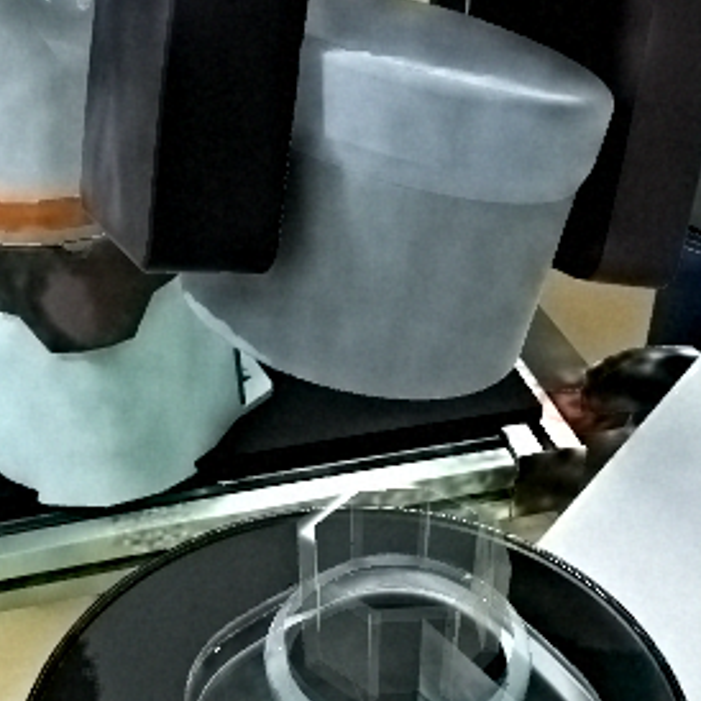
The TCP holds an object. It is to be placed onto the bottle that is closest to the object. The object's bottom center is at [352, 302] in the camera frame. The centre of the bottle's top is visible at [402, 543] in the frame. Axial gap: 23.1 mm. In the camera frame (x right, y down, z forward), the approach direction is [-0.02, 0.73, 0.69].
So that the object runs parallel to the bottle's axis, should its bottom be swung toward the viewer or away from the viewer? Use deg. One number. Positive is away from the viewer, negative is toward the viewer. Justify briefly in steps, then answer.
If it were straight, the object would be seen about 61° from end-on
It's seen about 64° from end-on
Its back end leans 64 - 61 = 3° away from the viewer, so its bottom points toward the viewer
Answer: 3
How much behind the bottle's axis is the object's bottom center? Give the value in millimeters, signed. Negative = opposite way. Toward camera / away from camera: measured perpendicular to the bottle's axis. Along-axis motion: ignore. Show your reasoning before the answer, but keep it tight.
Bottom at [352, 302], bottle at [402, 543]
Gap along the axis ≈ 23.1 mm
Pushed straight on, it lands at [353, 556]
Its miss has a component of 13.1 px toward the viewer
Scale that way ≈ 8.42 px/mm
Offset = 13.1 / 8.42 = 1.6 mm
Answer: -1.6
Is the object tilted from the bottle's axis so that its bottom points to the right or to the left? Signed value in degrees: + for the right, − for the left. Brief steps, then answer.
Bottom at [352, 302]
10 mm back along its center line: [390, 165]
If it were straight, that would be at [352, 162]
The difference has a component of 38.4 px to the right
At about 16.31 px/mm, that's 38.4 / 16.31 = 2.4 mm
Its back end leans asin(2.4 / 10) = 14° that way, so its bottom points to the left
Answer: -14
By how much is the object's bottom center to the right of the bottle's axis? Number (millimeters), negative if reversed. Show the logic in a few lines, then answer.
Bottom at [352, 302], bottle at [402, 543]
Gap along the axis ≈ 23.1 mm
Pushed straight on, it lands at [353, 556]
Its miss has a component of 48.9 px to the left
Scale that way ≈ 12.32 px/mm
Offset = 48.9 / 12.32 = 4.0 mm
Answer: -4.0
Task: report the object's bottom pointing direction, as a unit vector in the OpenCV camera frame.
[-0.26, 0.73, 0.64]
